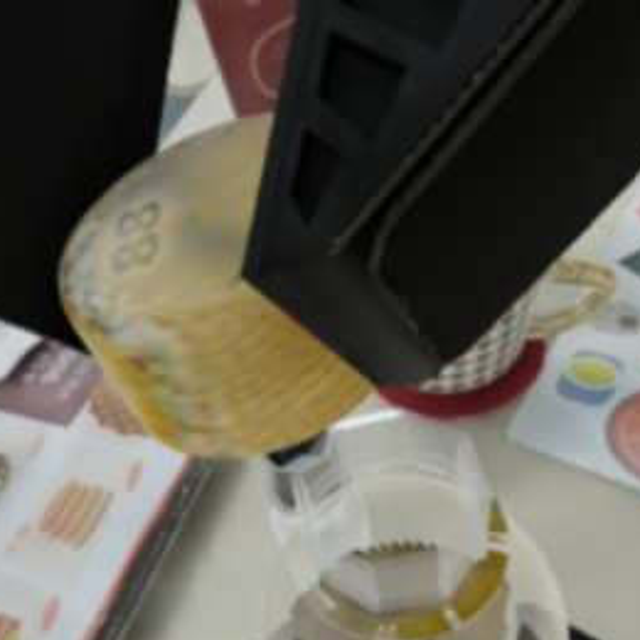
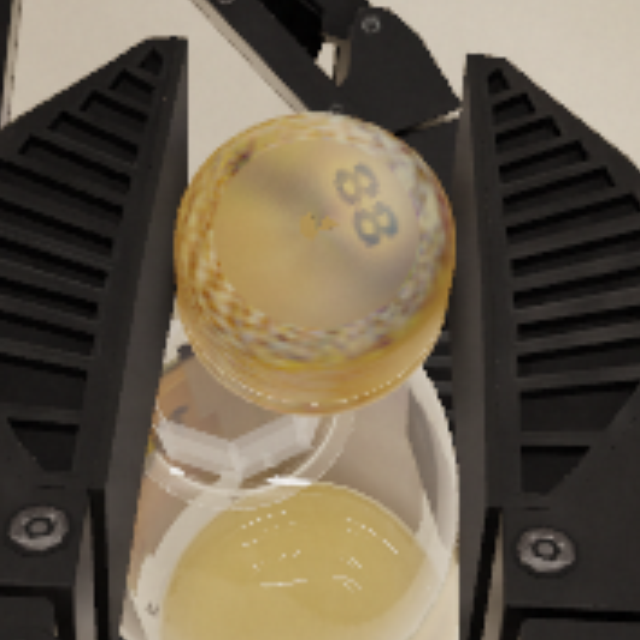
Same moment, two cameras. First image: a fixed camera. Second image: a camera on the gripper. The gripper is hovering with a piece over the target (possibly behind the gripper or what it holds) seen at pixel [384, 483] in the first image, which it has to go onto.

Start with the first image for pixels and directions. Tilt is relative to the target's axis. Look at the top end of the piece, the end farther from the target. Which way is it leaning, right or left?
Left
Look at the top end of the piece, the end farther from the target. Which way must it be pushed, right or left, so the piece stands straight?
Right
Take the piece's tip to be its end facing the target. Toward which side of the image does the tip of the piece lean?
Right
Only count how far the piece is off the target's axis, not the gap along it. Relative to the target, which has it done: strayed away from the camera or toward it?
away
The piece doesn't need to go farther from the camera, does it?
No, it doesn't.
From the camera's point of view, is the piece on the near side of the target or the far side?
The far side.
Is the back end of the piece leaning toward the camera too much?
No
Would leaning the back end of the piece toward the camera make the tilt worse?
No
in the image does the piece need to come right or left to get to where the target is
right
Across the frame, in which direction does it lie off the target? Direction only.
left
